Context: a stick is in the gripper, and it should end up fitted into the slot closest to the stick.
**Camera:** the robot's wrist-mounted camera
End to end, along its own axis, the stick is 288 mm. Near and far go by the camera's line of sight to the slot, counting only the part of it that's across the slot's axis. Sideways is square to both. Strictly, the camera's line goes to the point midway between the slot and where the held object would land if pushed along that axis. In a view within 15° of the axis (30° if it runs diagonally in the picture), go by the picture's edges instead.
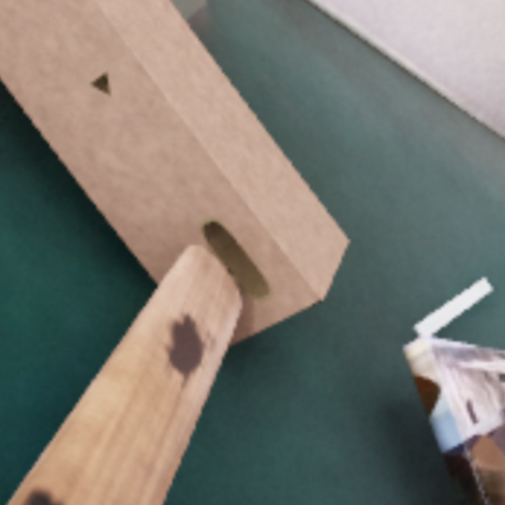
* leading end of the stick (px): (220, 267)
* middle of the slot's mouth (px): (236, 260)
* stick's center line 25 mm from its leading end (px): (193, 316)
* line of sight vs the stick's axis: 33 deg
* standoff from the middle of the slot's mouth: 3.6 mm
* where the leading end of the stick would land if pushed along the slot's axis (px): (224, 260)
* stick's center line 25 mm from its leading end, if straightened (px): (188, 317)

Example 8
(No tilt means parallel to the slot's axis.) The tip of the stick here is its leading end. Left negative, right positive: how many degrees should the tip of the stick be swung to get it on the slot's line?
2°

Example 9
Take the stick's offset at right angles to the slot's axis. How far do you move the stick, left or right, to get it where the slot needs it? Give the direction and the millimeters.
2.6 mm right

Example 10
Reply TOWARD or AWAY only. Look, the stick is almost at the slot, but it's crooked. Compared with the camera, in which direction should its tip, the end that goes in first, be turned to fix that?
TOWARD

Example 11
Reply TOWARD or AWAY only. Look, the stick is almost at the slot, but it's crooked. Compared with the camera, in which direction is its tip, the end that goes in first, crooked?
AWAY

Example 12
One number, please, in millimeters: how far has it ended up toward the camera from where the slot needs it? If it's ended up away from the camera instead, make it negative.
-2.1 mm

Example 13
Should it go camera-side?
Yes.
